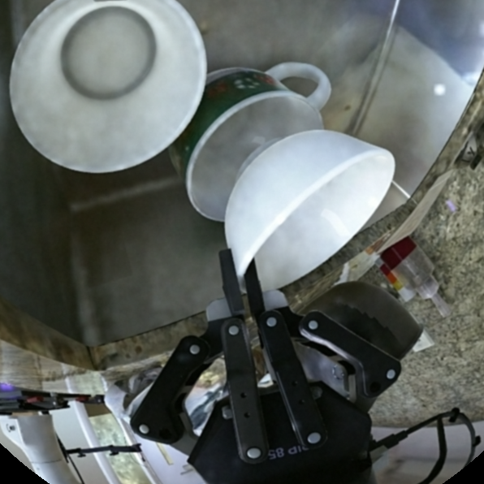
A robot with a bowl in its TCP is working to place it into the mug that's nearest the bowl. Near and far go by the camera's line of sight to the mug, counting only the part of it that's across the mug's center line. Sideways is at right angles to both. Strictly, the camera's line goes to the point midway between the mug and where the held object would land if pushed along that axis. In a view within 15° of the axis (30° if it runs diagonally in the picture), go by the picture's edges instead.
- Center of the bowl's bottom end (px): (271, 171)
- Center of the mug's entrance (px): (264, 167)
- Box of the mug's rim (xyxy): [191, 96, 322, 219]
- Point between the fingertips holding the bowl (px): (235, 255)
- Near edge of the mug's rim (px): (223, 122)
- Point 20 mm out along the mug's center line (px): (279, 184)
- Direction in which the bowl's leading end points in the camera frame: [-0.49, -0.65, 0.58]
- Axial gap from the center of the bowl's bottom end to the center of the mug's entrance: 3.3 mm
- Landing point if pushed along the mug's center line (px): (268, 169)
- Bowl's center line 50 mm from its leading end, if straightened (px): (311, 219)

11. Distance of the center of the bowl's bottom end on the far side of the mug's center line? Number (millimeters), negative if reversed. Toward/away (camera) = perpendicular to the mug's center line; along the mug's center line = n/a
6.0

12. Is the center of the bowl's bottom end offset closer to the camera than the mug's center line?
No

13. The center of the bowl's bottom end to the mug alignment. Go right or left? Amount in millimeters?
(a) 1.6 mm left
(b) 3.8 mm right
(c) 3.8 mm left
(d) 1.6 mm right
a

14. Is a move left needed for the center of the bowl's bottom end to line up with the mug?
Yes

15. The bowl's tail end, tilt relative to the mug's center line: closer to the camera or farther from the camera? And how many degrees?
0 deg

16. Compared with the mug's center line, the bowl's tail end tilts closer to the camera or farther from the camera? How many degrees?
0 deg

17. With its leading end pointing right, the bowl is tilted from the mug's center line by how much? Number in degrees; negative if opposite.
-1
